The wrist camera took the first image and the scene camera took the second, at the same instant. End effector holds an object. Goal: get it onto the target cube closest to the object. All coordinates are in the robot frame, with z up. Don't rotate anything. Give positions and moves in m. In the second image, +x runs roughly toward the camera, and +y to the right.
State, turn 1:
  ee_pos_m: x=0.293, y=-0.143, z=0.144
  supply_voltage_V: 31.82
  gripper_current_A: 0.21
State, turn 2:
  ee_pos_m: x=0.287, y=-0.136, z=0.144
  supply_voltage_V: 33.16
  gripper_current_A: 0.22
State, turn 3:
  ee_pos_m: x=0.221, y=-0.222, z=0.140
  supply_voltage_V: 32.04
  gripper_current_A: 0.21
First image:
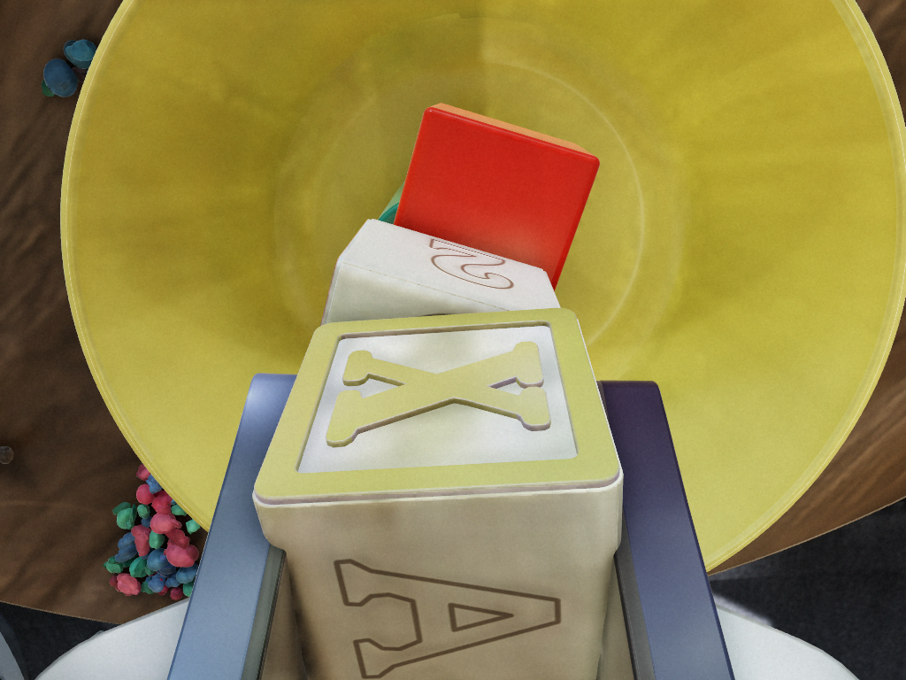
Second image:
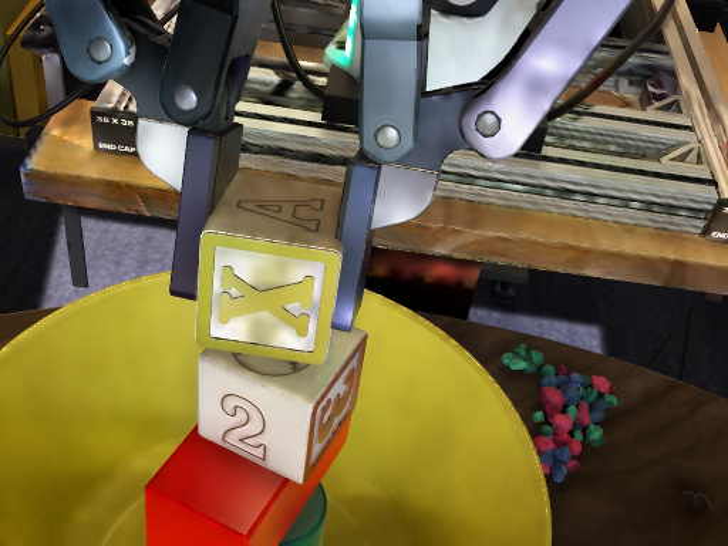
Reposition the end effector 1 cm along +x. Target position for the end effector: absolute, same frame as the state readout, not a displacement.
x=0.231, y=-0.222, z=0.140
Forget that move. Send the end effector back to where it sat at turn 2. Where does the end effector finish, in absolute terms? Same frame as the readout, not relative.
x=0.287, y=-0.136, z=0.144
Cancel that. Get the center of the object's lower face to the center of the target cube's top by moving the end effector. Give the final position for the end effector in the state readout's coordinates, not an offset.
x=0.222, y=-0.218, z=0.134
